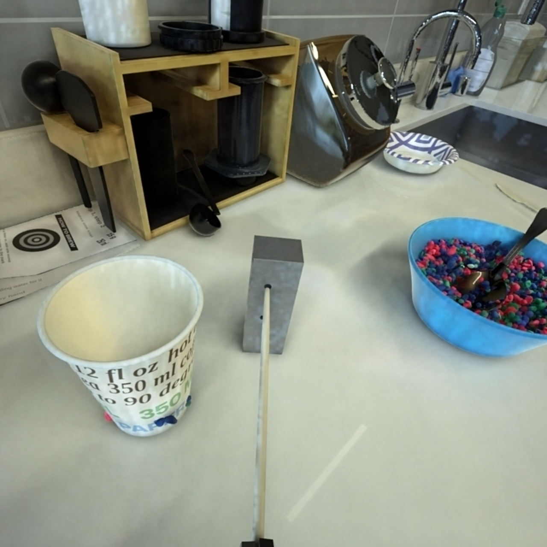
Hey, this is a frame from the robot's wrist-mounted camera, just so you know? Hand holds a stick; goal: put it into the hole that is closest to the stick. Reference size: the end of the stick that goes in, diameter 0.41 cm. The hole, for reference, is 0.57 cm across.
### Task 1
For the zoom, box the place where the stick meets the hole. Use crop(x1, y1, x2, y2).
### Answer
crop(230, 230, 330, 330)
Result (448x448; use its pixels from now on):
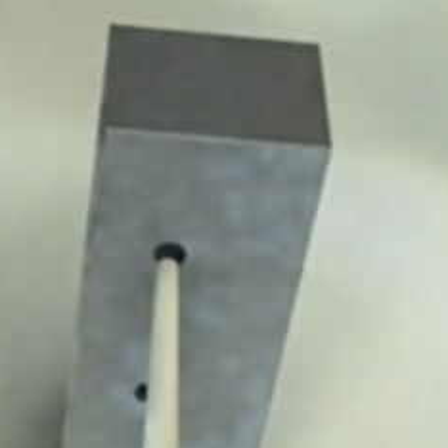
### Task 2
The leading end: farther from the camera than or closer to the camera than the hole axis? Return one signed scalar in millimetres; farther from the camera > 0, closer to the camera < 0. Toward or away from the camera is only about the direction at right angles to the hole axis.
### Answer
2.0
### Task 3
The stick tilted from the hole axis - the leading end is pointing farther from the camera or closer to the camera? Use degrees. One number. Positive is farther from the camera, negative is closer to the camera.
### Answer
1
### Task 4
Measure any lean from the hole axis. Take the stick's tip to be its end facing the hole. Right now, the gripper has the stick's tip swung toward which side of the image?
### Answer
Right
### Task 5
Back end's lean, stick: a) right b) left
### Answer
b
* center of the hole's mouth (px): (169, 254)
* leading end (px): (167, 264)
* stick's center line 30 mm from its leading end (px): (162, 396)
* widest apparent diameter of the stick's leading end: 20 px
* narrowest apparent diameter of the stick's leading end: 14 px
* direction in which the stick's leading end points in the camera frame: [0.01, -0.65, 0.76]
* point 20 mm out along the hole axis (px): (170, 341)
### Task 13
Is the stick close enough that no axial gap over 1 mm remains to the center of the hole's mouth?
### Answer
yes
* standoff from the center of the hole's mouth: 0.2 mm
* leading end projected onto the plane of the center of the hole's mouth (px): (167, 263)
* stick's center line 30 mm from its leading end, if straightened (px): (167, 398)
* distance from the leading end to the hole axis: 2.1 mm
